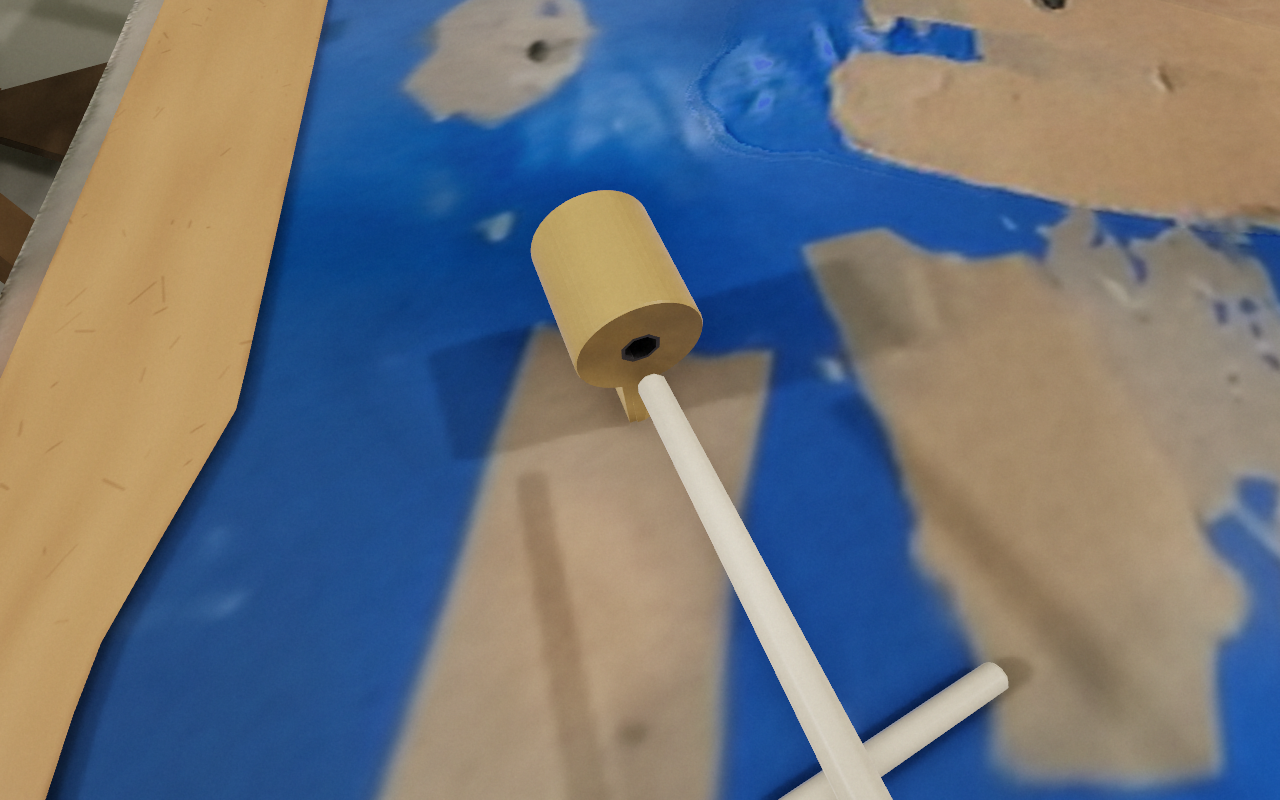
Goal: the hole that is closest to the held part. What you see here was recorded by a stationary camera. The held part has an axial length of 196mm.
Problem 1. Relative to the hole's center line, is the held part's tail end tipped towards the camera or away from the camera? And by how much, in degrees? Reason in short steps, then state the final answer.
If it were straight, the held part would be seen about 62° from end-on
It's seen about 54° from end-on
Its tail end leans 62 - 54 = 8° towards the camera, so its leading end points away from the camera
Answer: Towards, 8°

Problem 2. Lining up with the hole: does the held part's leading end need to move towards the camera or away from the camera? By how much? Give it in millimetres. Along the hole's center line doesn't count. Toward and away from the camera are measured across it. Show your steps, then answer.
Leading end at [649, 381], hole at [640, 348]
Gap along the axis ≈ 9.6 mm
Pushed straight in, it lands at [634, 347]
Its miss has a component of 3.6 px towards the camera
Scale that way ≈ 2.27 px/mm
Offset = 3.6 / 2.27 = 1.6 mm
Answer: Away, 1.6 mm

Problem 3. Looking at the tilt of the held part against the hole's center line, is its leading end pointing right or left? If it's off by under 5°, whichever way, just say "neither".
neither

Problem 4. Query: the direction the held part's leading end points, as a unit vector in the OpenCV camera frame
[-0.36, -0.74, 0.57]

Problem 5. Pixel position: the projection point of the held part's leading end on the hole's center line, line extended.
[656, 381]

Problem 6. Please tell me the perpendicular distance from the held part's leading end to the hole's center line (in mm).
2.0 mm
